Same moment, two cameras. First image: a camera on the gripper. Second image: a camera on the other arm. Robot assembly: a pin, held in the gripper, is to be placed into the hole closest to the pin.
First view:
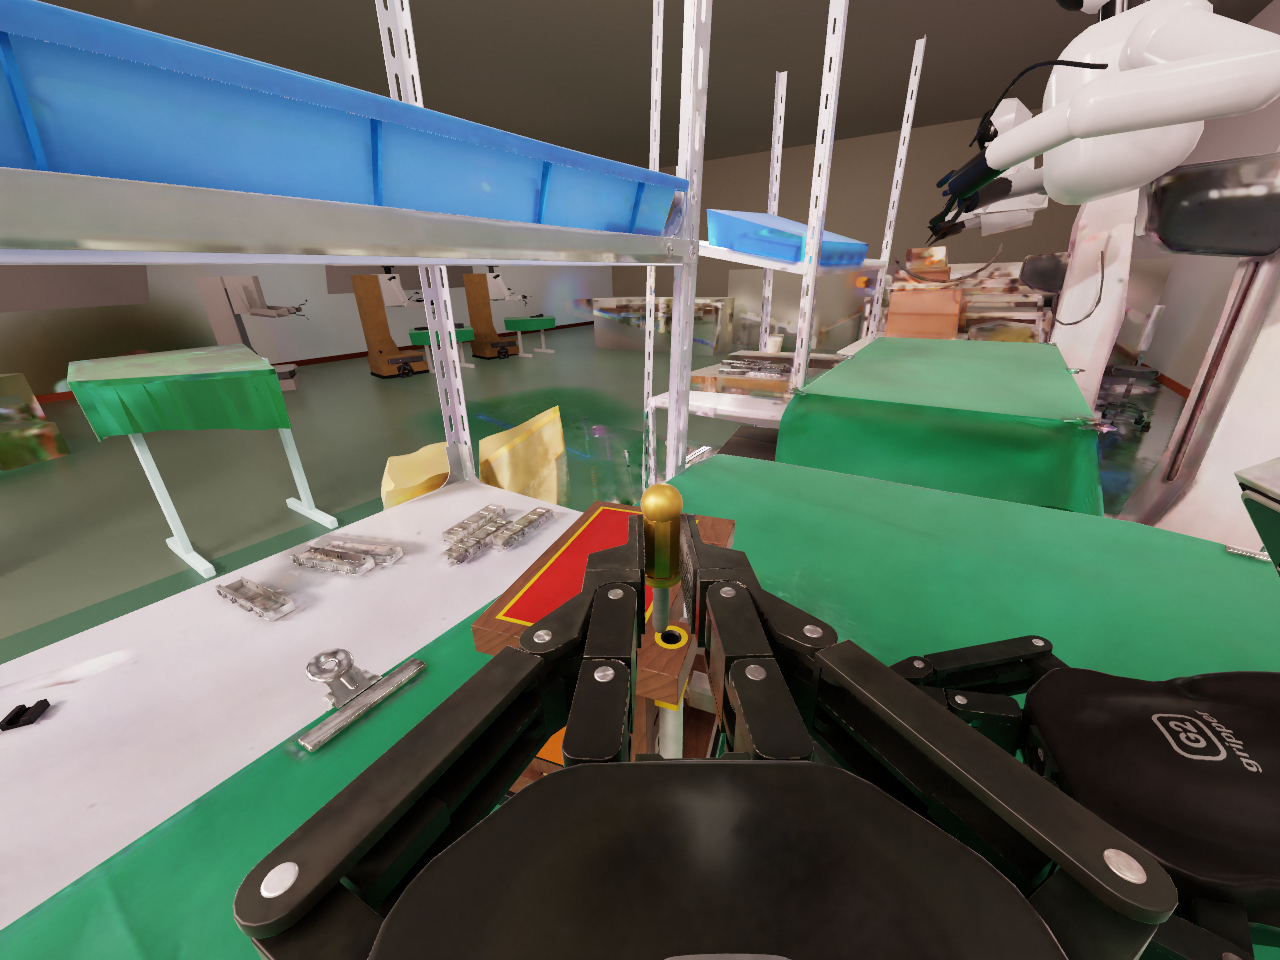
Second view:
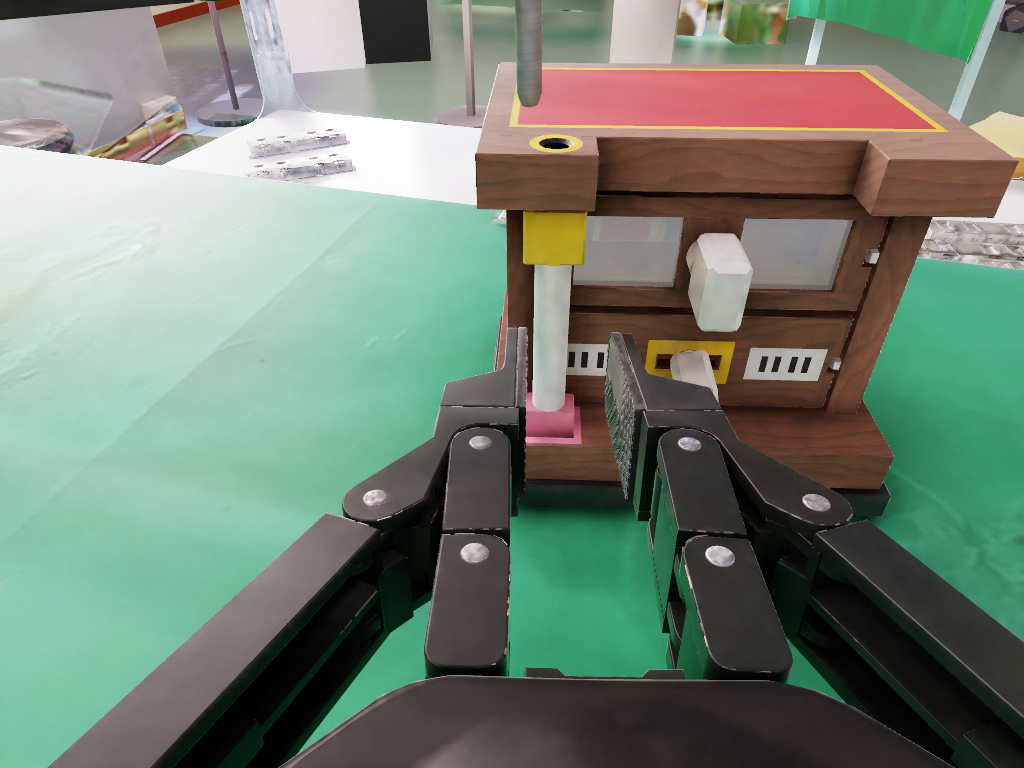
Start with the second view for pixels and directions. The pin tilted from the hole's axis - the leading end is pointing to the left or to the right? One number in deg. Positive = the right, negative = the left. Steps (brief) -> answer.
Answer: Leading end at [529, 105]
20 mm back along its center line: [528, 11]
If it were straight, that would be at [530, 11]
The difference has a component of 1.9 px to the left
At about 4.55 px/mm, that's 1.9 / 4.55 = 0.4 mm
Its top leans asin(0.4 / 20) = 1° that way, so its leading end points to the right
Answer: 1
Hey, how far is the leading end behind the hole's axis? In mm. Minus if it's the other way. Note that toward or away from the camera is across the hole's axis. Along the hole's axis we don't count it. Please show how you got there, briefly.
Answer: The second view: leading end at [529, 105], hole at [556, 143]
The first view: leading end at [660, 629], hole at [671, 636]
Let g be the gap along the axis, d the offset away from the second view's camera, and s the offset to the right in the second view
s ≈ -6.5 mm
In the second view it looks 8.4 mm out along the axis: 0.95 g + 0.32 d + 0.01 s = 8.4
In the first view it looks -4.0 mm across the axis (right is positive): -0.96 d + 0.27 s = -4.0
Solving: g = 8.1 mm, d = 2.3 mm
Answer: 2.3
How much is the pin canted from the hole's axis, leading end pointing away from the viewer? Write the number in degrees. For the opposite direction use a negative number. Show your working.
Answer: If it were straight, the pin would be seen about 74° from end-on
It's seen about 73° from end-on
Its top leans 74 - 73 = 1° toward the viewer, so its leading end points away from the viewer
Answer: 1
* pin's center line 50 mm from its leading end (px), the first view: [661, 512]
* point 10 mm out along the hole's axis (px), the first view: [671, 616]
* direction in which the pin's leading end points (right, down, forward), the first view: [0.01, 0.91, 0.42]
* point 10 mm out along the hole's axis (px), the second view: [557, 100]
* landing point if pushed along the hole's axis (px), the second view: [529, 139]
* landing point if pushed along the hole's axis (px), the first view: [660, 646]
